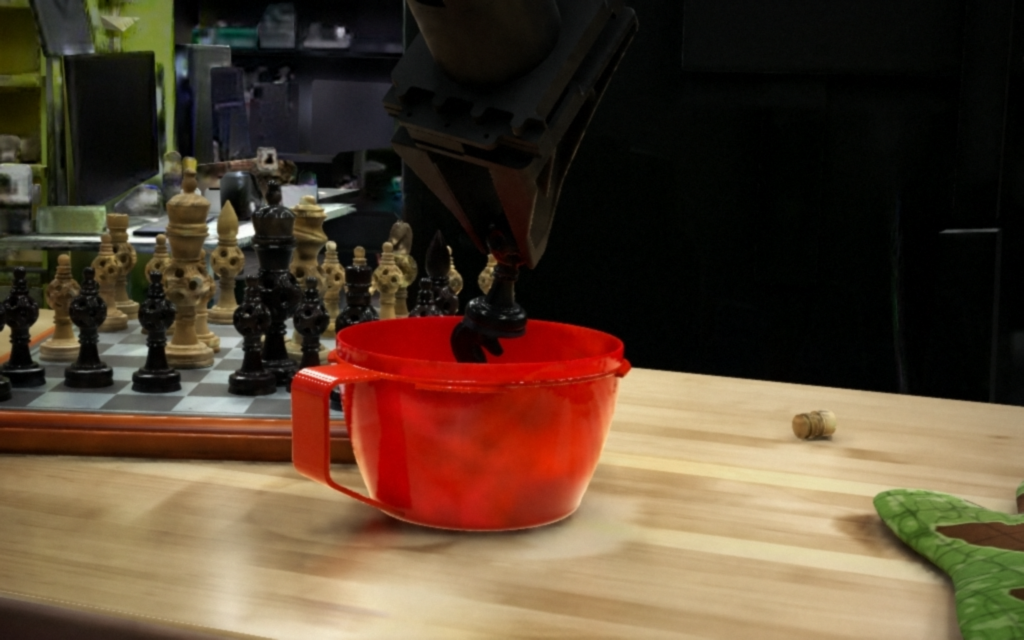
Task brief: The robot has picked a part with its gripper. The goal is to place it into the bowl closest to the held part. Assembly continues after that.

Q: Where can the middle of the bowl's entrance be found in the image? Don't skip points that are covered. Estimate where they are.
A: (480, 338)
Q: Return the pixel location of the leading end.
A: (494, 326)
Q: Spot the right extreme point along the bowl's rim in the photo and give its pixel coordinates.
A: (620, 342)
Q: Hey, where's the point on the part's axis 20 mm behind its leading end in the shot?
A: (502, 287)
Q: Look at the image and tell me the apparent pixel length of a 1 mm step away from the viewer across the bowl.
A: 0.3
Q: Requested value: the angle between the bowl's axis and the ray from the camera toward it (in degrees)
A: 80
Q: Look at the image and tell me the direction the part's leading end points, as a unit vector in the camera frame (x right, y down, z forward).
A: [-0.20, 0.92, 0.33]
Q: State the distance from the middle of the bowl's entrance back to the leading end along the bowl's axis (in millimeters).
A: 6.2
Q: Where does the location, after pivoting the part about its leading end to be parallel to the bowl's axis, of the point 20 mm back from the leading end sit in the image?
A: (495, 285)
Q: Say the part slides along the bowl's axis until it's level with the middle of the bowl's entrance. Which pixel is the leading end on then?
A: (493, 339)
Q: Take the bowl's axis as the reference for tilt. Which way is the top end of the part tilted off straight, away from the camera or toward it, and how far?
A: Toward the camera, 11 degrees
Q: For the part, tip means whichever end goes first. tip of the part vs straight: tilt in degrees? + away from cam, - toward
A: +11°
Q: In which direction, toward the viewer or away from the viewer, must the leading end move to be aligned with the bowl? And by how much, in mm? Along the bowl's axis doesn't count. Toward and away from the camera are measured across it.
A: Hard to tell from this view: somewhere between 2.0 mm toward and 10.0 mm away. I'd look again from closer, or from another side.
